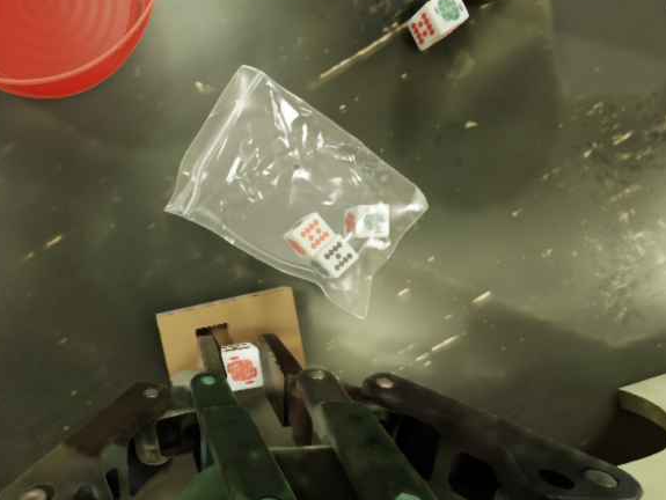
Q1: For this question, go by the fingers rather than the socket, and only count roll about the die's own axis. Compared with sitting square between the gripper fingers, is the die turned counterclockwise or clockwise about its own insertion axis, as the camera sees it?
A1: Counterclockwise
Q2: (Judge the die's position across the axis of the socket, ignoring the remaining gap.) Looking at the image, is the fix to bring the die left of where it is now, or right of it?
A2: The fix is to bring it left.
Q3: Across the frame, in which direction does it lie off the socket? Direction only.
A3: right
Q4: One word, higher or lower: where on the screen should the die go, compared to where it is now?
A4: higher
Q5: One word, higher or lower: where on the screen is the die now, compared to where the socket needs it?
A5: lower
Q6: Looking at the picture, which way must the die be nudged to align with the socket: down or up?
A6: Up
